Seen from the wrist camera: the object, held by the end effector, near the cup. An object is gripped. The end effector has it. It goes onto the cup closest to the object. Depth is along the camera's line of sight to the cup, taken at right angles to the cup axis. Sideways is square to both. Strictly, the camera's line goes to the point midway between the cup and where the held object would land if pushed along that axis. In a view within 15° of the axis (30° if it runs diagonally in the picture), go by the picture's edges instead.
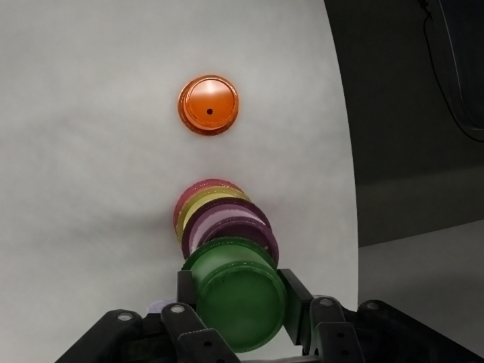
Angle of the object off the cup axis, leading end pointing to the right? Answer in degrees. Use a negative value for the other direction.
-3

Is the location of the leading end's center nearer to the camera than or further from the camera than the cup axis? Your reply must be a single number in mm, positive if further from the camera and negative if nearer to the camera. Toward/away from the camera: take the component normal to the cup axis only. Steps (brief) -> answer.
Leading end at (228, 287), cup at (238, 260)
Gap along the axis ≈ 5.7 mm
Pushed straight on, it lands at (227, 283)
Its miss has a component of 15.5 px further from the camera
Scale that way ≈ 1.71 px/mm
Offset = 15.5 / 1.71 = 9.1 mm
Final answer: 9.1

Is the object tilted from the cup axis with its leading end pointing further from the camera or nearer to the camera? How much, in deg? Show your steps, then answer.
Leading end at (228, 287)
30 mm back along its center line: (239, 306)
If it were straight, that would be at (238, 311)
The difference has a component of 4.8 px nearer to the camera
At about 1.95 px/mm, that's 4.8 / 1.95 = 2.5 mm
Its back end leans asin(2.5 / 30) = 5° that way, so its leading end points further from the camera
Final answer: Further, 5°

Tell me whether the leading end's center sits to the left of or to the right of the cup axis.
Left

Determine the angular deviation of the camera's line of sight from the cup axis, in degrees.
20°

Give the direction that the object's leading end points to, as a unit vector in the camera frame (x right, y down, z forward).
[0.00, -0.11, 0.99]

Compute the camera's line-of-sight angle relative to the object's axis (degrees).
19°
